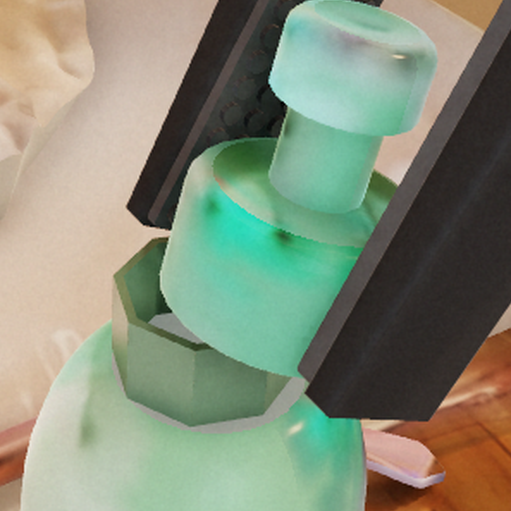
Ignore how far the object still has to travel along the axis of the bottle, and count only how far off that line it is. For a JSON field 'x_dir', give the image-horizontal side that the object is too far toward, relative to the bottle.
right
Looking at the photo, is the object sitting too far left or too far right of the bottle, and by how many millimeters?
Too far right, 10.1 mm
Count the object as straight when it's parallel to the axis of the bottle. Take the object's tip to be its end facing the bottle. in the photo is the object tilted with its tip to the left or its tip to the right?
left
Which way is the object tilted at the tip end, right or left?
Left
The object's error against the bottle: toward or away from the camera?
Toward
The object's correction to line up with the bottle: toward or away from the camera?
Away
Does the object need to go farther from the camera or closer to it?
Farther from the camera, by 9.7 mm.
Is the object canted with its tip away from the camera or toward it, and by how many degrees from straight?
Tip toward the camera, 8°
